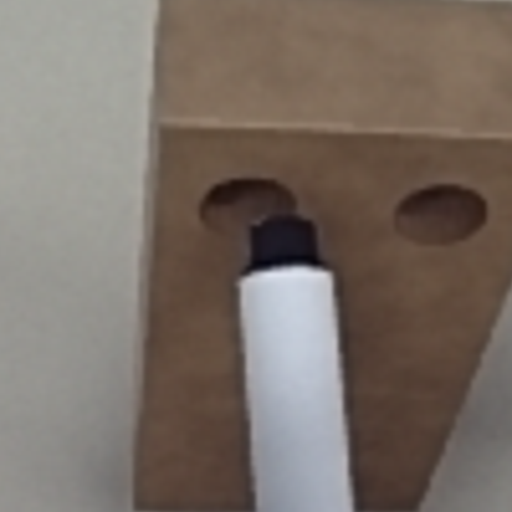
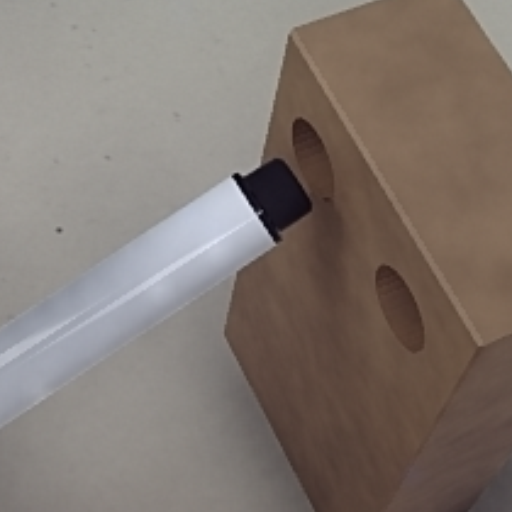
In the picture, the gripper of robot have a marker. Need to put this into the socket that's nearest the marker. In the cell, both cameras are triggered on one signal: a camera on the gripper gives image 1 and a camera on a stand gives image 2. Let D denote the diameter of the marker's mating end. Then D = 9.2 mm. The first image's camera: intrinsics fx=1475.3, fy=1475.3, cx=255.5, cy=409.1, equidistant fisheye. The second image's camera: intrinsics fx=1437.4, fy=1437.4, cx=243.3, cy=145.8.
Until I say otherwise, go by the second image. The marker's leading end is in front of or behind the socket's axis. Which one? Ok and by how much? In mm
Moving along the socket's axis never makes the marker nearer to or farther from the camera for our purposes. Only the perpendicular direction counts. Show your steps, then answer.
The second image: leading end at (297, 181), socket at (312, 160)
The first image: leading end at (281, 224), socket at (247, 209)
Let g be the gap along the axis, d the offset away from the second image's camera, and s the offset downward in the second image
s ≈ 1.7 mm
In the second image it looks 2.4 mm out along the axis: 0.94 g + 0.35 d = 2.4
In the first image it looks 3.3 mm across the axis (right is positive): -0.54 d + 0.84 s = 3.3
Solving: g = 3.8 mm, d = -3.5 mm
=> 3.5 mm in front

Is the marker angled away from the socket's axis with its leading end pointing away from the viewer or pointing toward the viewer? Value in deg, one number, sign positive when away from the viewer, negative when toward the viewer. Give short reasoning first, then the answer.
If it were straight, the marker would be seen about 70° from end-on
It's seen about 88° from end-on
Its rear end leans 88 - 70 = 18° away from the viewer, so its leading end points toward the viewer
=> -18

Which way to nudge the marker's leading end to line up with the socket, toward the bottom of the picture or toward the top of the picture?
up

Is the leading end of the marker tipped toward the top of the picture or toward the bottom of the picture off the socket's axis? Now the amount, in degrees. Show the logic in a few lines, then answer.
Leading end at (297, 181)
30 mm back along its center line: (72, 329)
If it were straight, that would be at (46, 277)
The difference has a component of 61.2 px toward the bottom of the picture
At about 9.26 px/mm, that's 61.2 / 9.26 = 6.6 mm
Its rear end leans asin(6.6 / 30) = 13° that way, so its leading end points toward the top of the picture
=> 13° up
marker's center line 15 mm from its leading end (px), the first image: (293, 370)
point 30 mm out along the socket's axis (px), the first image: (261, 462)
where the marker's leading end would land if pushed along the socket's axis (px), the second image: (328, 169)
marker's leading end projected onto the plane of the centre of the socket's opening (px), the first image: (278, 195)

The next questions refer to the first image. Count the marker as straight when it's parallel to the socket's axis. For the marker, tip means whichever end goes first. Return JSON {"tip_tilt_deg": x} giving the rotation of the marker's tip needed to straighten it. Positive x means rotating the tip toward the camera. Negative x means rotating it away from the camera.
{"tip_tilt_deg": -22}

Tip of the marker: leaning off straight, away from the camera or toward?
Toward
